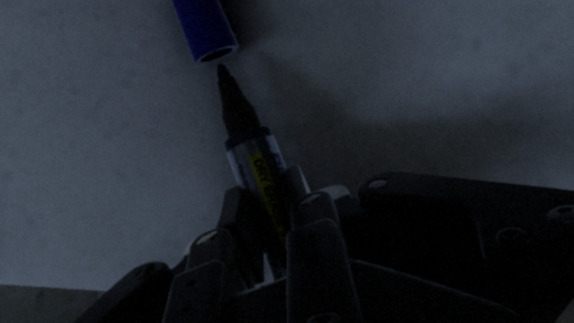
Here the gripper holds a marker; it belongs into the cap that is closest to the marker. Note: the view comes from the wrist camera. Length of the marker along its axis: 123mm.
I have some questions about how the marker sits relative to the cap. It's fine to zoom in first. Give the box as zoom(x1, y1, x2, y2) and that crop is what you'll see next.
zoom(160, 30, 280, 150)
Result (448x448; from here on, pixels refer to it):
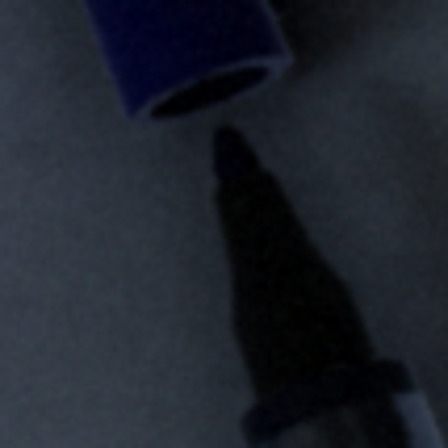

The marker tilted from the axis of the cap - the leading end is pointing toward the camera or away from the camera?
Away

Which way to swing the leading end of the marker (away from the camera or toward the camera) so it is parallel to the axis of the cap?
Toward

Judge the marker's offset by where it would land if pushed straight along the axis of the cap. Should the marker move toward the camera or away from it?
away

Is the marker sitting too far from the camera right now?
No

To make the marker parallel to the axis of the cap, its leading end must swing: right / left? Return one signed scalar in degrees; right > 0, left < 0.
-1

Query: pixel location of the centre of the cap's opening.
[210, 92]

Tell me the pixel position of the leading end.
[221, 126]

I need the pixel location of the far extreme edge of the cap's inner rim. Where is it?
[215, 104]

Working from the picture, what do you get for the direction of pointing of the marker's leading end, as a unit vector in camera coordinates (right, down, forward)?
[-0.36, -0.92, 0.17]

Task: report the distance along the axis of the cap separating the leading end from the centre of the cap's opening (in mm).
4.6 mm

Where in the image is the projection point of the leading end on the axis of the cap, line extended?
[226, 133]

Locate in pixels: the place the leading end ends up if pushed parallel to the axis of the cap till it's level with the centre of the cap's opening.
[204, 84]

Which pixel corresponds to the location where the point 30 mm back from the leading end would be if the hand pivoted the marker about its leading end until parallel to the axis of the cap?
[332, 398]
